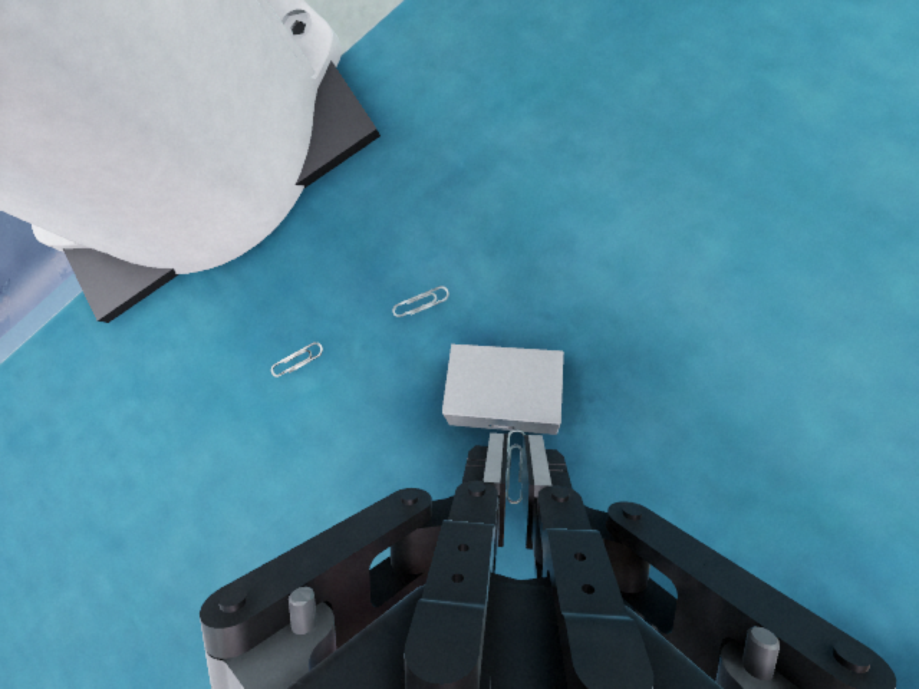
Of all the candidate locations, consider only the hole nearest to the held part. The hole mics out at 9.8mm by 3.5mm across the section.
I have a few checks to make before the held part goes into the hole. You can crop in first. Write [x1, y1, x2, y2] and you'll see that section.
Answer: [460, 380, 610, 530]
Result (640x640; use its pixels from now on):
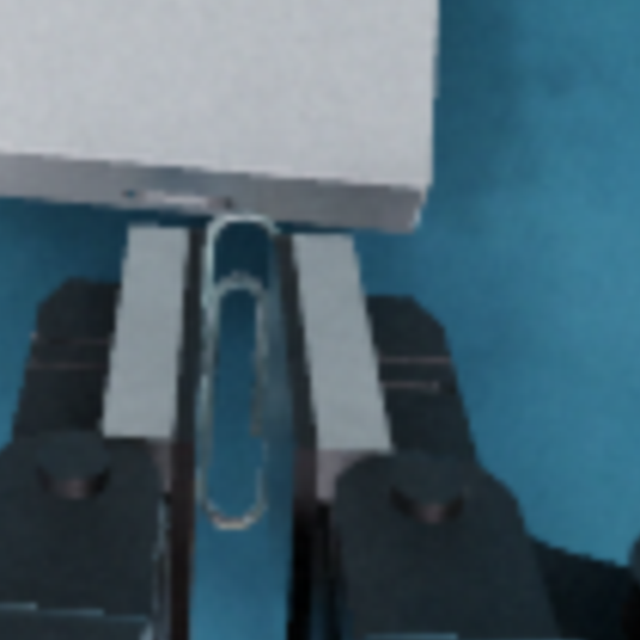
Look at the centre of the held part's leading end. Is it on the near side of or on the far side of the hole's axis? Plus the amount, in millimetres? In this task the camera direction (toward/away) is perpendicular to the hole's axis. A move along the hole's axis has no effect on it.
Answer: Can't tell exactly from this view: somewhere between 8 mm to the near side and 3 mm to the far side. A closer look or another angle would help.
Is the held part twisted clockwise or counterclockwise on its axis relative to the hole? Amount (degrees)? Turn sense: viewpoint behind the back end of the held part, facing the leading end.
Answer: Can't tell exactly from this view: probably between 19.0° clockwise and 17.0° counterclockwise. I'd look again from closer, or from another side.
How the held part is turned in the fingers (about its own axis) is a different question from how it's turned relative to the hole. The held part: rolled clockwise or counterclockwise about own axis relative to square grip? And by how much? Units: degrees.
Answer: Unclear from this view: somewhere between 29.0° clockwise and 6.0° counterclockwise. A closer look or another angle would help.
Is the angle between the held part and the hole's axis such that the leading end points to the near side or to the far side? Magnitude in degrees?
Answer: near side, 3.3°
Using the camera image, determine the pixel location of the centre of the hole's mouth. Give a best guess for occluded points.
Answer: [178, 199]
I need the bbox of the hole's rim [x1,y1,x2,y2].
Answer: [127, 191, 230, 207]
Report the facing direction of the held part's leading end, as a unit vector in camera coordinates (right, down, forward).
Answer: [0.11, -0.94, 0.33]
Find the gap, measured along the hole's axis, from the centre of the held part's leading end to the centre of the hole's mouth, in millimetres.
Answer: 1 mm
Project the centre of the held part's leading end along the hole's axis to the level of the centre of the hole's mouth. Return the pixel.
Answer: [247, 194]
